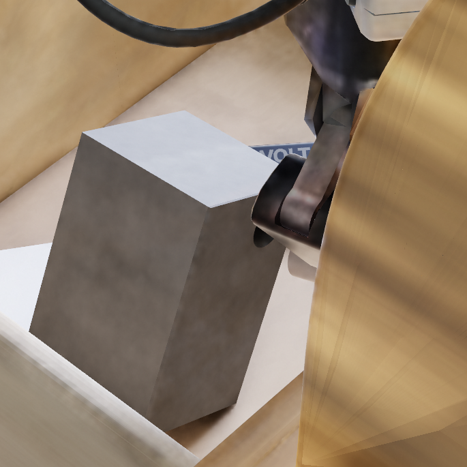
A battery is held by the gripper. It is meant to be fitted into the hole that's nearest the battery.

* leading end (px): (295, 254)
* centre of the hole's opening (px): (269, 225)
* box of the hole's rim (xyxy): [253, 203, 285, 247]
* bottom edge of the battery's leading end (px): (288, 274)
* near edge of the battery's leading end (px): (286, 249)
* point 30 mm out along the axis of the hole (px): (340, 267)
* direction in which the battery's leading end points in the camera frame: [-0.83, -0.26, 0.50]
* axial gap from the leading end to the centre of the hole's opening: 11.2 mm
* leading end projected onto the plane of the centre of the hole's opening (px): (269, 239)
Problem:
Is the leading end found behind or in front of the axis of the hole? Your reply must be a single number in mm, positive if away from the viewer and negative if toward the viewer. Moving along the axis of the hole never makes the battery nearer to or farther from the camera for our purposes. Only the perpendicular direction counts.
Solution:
4.9
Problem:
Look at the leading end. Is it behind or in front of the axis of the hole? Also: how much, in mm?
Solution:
4.9 mm behind
